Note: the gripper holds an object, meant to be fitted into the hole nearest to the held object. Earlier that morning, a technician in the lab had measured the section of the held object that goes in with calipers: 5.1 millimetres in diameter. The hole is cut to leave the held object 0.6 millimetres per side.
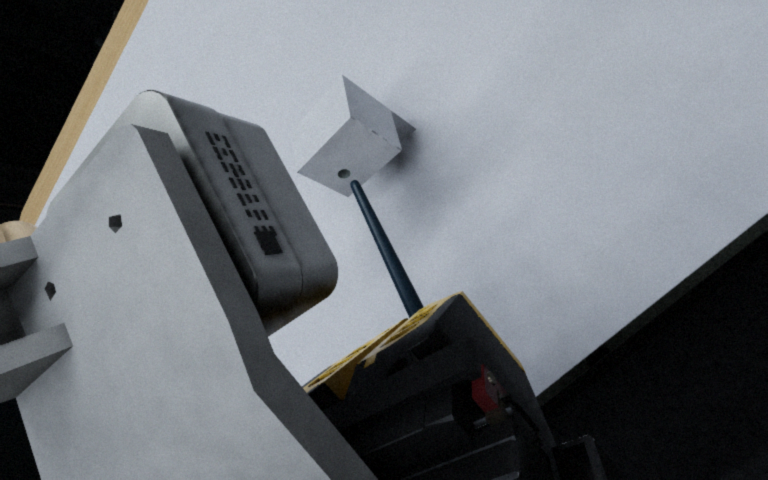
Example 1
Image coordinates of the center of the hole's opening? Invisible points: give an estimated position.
(344, 173)
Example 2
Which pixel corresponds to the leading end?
(353, 181)
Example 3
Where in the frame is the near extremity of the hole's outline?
(343, 169)
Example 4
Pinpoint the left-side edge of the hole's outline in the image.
(337, 174)
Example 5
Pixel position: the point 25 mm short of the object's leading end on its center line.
(374, 225)
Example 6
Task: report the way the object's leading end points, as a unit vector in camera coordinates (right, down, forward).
[-0.41, -0.84, 0.36]
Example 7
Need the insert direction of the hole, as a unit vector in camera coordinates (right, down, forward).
[-0.17, -0.81, 0.57]
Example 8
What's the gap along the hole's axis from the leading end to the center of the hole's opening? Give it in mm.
9 mm
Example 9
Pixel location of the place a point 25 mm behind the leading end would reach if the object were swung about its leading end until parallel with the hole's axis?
(360, 223)
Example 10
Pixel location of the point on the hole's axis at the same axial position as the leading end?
(346, 187)
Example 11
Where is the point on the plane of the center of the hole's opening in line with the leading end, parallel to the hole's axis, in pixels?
(350, 167)
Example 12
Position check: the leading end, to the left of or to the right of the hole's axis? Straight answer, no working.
right
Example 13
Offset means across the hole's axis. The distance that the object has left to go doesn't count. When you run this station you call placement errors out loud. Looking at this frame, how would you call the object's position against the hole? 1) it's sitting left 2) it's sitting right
2
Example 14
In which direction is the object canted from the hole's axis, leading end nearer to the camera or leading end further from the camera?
nearer
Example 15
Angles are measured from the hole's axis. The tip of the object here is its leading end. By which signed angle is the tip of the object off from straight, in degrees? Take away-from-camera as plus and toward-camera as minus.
-12°
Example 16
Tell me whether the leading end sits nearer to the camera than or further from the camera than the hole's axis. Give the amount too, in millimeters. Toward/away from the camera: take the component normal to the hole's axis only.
nearer, 4 mm
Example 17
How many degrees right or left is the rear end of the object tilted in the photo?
14° right.
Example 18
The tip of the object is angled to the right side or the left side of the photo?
It is angled to the left side.
